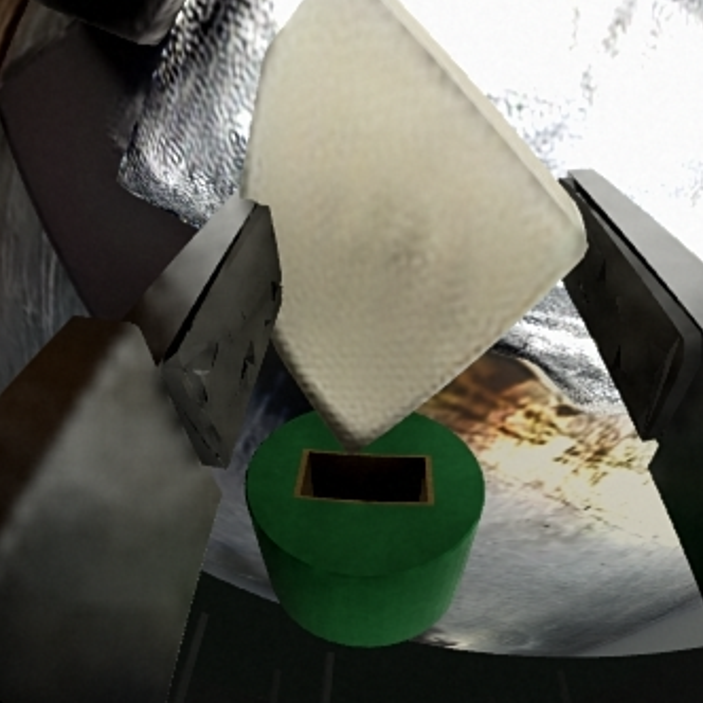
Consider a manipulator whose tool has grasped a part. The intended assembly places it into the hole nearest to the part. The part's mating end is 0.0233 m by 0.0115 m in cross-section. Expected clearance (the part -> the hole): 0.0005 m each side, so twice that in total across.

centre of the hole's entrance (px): [365, 477]
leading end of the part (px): [362, 434]
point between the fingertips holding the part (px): [420, 228]
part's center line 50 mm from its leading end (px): [365, 168]
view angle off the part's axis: 44°
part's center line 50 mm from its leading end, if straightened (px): [366, 169]
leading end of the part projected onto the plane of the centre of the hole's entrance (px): [362, 478]
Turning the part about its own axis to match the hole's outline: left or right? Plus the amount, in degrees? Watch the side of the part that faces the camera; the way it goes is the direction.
right, 19°
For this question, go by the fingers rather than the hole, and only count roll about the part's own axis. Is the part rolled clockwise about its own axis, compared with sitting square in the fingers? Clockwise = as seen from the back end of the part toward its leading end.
yes
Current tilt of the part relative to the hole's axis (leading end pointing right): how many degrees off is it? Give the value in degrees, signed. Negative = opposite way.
0
